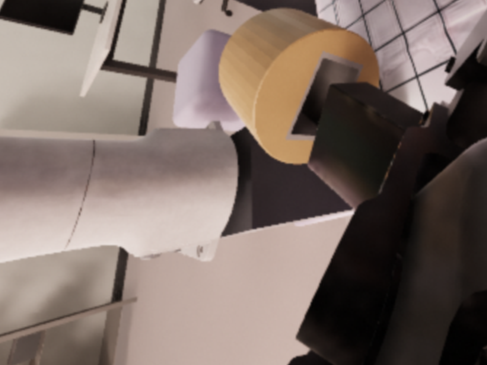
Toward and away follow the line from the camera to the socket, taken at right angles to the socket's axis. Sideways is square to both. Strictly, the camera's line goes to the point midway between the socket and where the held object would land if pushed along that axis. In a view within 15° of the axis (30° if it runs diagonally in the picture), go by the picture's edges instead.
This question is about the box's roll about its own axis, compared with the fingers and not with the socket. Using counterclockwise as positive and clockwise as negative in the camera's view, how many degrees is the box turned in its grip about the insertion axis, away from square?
+11°
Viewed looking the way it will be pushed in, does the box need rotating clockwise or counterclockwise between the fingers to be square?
clockwise
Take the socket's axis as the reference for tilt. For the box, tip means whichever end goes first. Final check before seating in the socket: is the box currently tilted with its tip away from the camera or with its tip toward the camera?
It is tilted with its tip 5° toward the camera.
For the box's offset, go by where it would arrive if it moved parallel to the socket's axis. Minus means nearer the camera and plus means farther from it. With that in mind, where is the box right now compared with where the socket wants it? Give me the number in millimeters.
-3.2 mm
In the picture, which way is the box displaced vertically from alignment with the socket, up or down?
Down
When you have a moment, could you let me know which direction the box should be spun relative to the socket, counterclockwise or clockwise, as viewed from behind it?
Clockwise
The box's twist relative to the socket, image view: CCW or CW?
CCW
